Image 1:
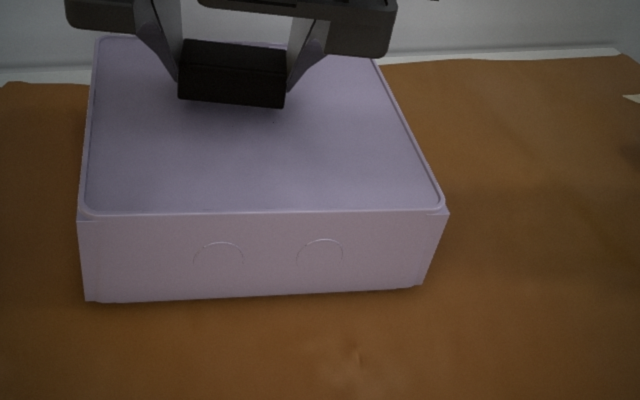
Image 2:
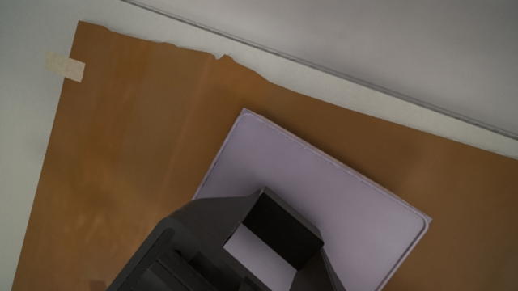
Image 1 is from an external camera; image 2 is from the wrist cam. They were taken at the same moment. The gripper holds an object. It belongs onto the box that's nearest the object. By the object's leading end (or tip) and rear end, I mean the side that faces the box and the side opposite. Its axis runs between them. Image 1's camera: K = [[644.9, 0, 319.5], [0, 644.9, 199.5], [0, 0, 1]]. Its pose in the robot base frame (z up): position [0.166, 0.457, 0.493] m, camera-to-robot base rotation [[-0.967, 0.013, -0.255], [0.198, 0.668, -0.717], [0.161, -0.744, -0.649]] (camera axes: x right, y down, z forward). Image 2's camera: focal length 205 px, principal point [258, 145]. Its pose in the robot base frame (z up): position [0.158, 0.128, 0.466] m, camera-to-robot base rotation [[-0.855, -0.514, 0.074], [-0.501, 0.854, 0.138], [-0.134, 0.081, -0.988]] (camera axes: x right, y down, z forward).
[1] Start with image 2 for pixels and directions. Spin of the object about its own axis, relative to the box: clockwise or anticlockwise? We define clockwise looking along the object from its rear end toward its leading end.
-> clockwise
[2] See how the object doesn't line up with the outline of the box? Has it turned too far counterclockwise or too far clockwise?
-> clockwise
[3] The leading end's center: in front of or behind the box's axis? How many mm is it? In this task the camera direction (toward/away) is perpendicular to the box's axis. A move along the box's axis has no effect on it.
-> in front, 17 mm
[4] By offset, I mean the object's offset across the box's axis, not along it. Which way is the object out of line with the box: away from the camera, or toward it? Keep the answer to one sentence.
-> It is out of line toward the camera.
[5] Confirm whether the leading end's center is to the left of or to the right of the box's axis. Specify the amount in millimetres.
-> left, 2 mm
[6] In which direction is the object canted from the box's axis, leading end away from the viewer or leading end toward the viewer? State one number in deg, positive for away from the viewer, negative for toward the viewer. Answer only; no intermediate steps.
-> 1.4
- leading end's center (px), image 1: [232, 91]
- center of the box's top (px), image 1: [255, 114]
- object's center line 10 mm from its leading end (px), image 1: [233, 73]
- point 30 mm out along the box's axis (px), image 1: [261, 58]
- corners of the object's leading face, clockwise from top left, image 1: [182, 73], [283, 83], [283, 111], [176, 100]
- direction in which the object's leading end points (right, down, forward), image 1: [-0.15, 0.76, 0.63]
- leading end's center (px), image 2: [281, 219]
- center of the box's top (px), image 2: [283, 240]
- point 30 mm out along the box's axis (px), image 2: [282, 266]
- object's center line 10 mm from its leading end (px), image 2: [281, 225]
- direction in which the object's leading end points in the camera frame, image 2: [0.12, -0.06, 0.99]
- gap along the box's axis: 3 mm
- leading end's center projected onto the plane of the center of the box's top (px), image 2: [281, 218]
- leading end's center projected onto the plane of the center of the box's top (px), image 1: [231, 97]
